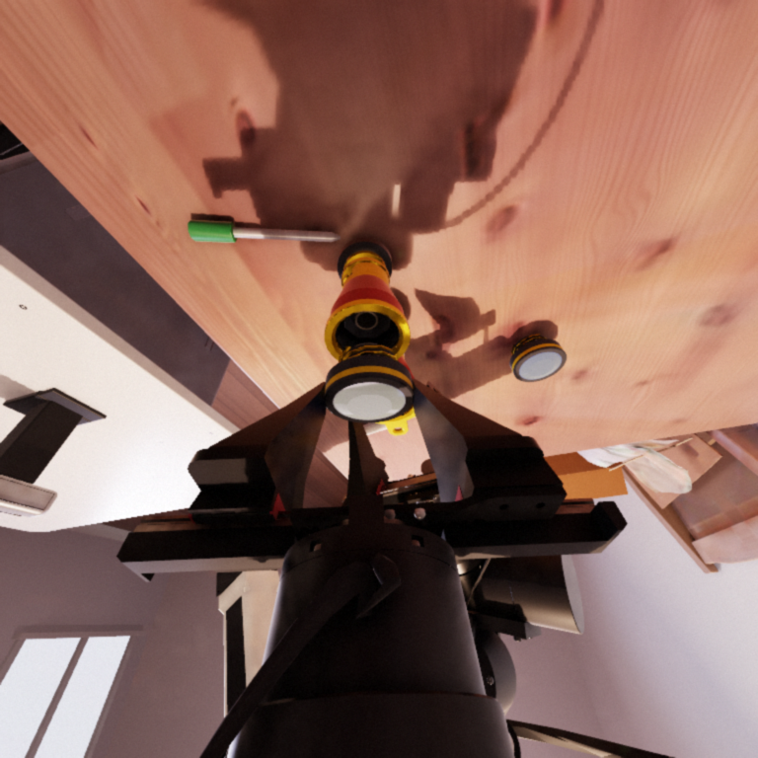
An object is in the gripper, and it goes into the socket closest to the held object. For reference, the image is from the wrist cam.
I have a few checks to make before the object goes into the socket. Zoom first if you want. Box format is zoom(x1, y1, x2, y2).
zoom(260, 260, 440, 440)
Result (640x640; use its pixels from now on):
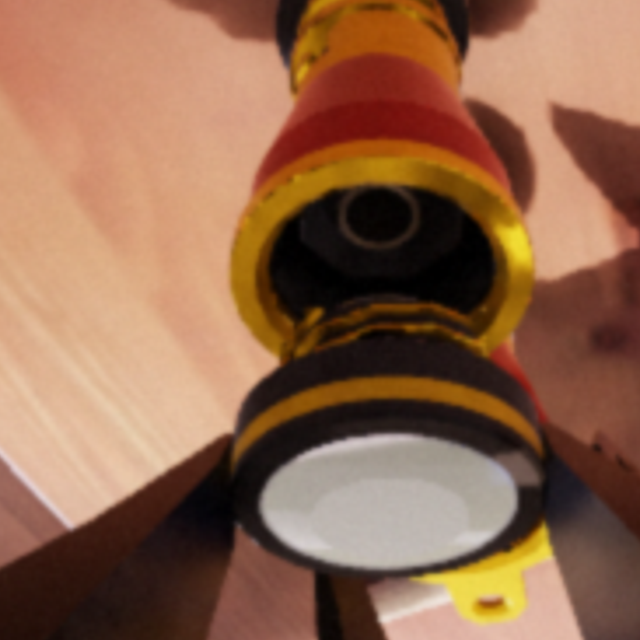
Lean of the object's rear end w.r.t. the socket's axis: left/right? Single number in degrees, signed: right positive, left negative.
-0.3
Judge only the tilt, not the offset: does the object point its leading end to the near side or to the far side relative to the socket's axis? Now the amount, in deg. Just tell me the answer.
Near side, 5.4°
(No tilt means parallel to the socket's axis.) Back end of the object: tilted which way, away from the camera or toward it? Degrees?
Away from the camera, 5.4°
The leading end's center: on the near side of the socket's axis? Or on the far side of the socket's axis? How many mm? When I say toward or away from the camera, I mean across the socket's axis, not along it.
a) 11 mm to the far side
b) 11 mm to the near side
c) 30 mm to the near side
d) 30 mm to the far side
a
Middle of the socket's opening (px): (383, 286)
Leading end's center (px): (385, 344)
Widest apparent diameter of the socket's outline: 246 px
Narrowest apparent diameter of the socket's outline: 186 px
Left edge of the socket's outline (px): (258, 289)
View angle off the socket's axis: 41.2°
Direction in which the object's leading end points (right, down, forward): [-0.04, -0.81, 0.58]
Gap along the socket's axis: 3 mm
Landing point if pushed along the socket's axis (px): (384, 332)
